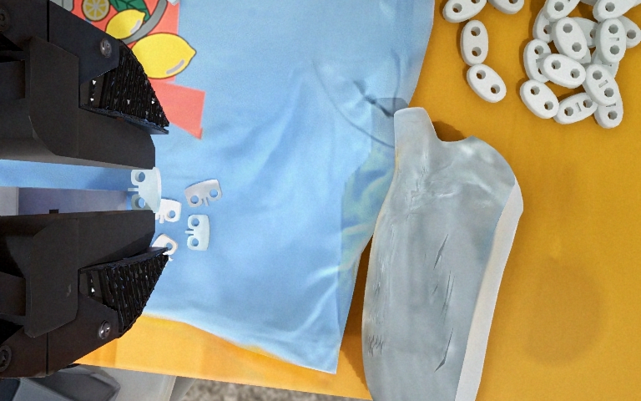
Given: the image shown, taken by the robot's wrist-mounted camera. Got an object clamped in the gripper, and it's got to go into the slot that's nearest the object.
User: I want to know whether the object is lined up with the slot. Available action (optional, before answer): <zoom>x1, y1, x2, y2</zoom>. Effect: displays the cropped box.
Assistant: <zoom>0, 70, 240, 310</zoom>
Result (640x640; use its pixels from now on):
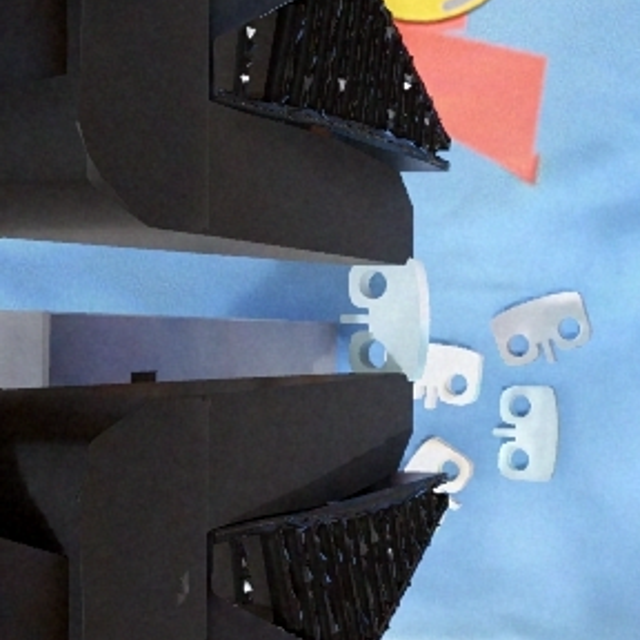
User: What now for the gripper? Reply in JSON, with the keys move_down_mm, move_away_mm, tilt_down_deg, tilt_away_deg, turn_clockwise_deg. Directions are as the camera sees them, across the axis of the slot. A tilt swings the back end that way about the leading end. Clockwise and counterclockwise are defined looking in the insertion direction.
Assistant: {"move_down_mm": 19.2, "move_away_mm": -8.7, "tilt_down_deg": 0, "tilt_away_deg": 6, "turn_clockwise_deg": 1}
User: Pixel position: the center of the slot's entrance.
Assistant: [142, 447]
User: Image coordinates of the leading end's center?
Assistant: [345, 318]
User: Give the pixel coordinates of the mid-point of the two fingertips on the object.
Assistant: [383, 319]
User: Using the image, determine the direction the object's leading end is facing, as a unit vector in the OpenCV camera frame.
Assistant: [-0.99, -0.01, 0.11]
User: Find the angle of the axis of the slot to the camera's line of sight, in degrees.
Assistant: 61°
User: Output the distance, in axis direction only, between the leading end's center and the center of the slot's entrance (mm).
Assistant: 24.9 mm
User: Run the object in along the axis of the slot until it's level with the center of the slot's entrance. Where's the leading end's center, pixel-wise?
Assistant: [179, 315]
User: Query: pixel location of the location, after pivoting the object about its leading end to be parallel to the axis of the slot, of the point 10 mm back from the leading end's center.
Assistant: [412, 320]
